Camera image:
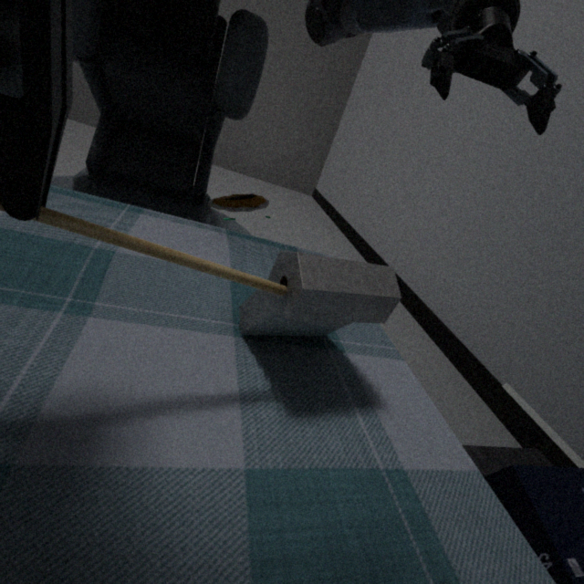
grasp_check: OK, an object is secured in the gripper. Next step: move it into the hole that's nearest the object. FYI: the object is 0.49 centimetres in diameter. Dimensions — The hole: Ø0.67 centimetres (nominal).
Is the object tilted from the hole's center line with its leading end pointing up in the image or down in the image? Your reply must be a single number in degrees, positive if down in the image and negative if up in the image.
11
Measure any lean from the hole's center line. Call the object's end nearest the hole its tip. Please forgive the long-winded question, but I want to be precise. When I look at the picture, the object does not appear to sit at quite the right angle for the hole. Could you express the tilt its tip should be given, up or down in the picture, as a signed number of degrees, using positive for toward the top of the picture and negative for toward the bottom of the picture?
+11°
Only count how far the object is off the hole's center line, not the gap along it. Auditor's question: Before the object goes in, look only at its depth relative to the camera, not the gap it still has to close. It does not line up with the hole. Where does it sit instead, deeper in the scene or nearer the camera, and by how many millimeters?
Nearer the camera, 2.5 mm
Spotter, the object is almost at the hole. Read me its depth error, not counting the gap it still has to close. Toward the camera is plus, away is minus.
+2.5 mm
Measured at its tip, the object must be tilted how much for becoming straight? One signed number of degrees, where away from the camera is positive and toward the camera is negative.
-3°
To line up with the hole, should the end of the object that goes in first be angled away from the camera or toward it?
toward
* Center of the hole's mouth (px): [283, 283]
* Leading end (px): [284, 291]
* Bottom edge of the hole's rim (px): [282, 291]
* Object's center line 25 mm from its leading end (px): [236, 276]
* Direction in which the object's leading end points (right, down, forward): [0.81, 0.26, 0.53]
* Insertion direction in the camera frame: [0.86, 0.07, 0.50]
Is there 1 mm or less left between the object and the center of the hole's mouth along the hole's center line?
Yes
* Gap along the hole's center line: 0.04 cm
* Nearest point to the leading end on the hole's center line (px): [282, 283]
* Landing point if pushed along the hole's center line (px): [285, 291]
